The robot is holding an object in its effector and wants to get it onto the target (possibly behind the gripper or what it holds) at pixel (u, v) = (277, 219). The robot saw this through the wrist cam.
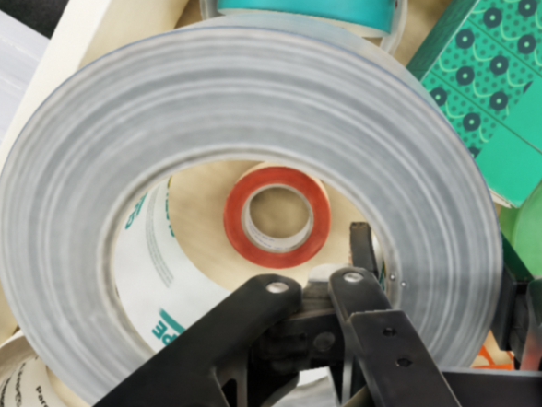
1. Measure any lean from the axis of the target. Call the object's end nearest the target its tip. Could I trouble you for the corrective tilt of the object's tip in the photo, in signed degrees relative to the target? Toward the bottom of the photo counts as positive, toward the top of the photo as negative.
+9°
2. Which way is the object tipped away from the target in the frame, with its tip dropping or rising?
rising
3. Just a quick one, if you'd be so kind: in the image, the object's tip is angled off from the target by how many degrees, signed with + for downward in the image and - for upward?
-9°
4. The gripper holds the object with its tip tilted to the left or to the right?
The tip is tilted to the right.
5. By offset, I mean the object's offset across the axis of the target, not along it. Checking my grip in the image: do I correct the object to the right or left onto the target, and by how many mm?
Left, 4 mm
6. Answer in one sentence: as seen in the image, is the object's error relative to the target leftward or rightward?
Its error is rightward.
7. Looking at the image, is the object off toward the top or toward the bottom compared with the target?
It's off toward the top of the image.
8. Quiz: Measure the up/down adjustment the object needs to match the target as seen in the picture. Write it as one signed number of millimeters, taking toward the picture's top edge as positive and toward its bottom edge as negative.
-21 mm
